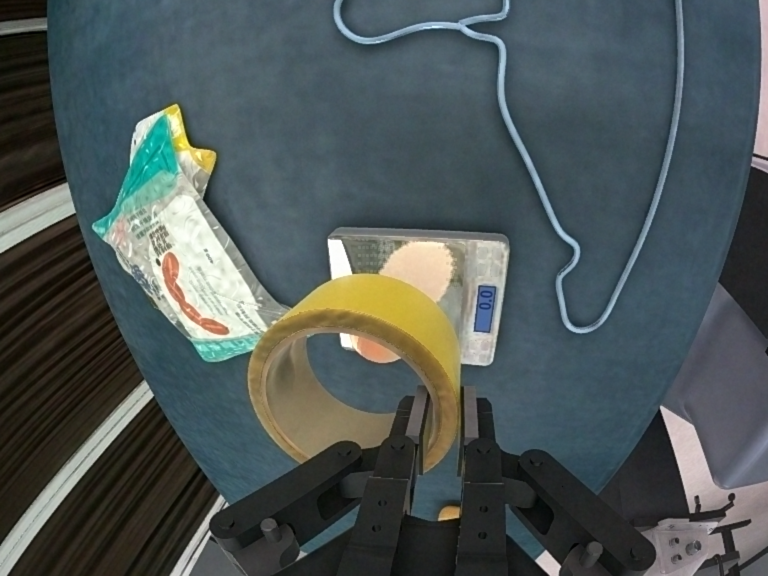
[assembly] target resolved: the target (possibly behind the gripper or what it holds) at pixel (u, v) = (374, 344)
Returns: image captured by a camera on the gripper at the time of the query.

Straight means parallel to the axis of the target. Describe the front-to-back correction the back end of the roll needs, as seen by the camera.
Leaning away from the camera
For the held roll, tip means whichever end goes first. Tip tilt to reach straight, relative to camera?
12.7° toward the camera.
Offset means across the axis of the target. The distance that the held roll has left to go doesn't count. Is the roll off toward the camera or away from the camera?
toward the camera
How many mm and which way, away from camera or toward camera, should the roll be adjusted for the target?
3 mm away from the camera.
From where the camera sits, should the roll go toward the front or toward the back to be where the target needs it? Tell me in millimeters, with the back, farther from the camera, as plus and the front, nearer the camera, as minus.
+3 mm
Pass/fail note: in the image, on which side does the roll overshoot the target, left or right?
Right
